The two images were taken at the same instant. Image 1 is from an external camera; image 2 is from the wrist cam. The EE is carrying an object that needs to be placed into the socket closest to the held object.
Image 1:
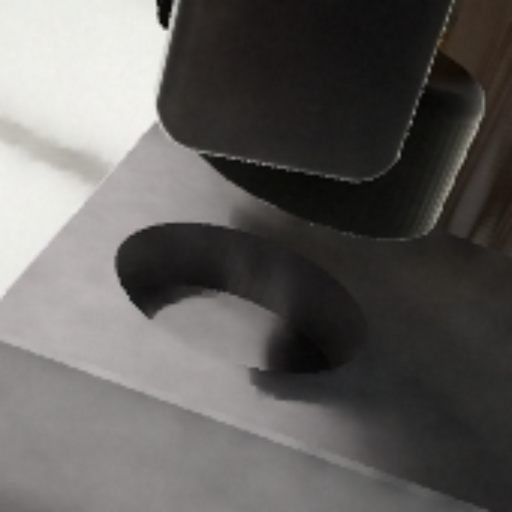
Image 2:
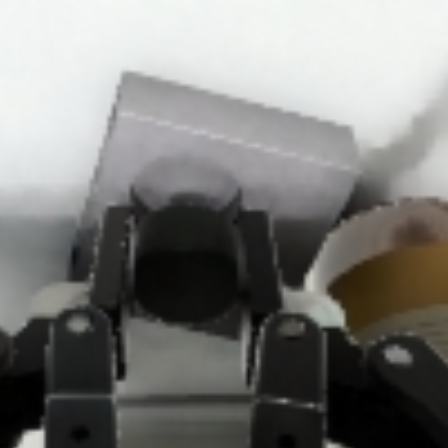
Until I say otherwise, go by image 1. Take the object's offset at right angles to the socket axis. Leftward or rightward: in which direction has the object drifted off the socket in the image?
Rightward
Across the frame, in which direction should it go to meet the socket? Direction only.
left
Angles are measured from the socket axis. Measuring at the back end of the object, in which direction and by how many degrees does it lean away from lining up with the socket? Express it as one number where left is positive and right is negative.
-2°
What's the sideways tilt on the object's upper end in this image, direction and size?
Right, 2°
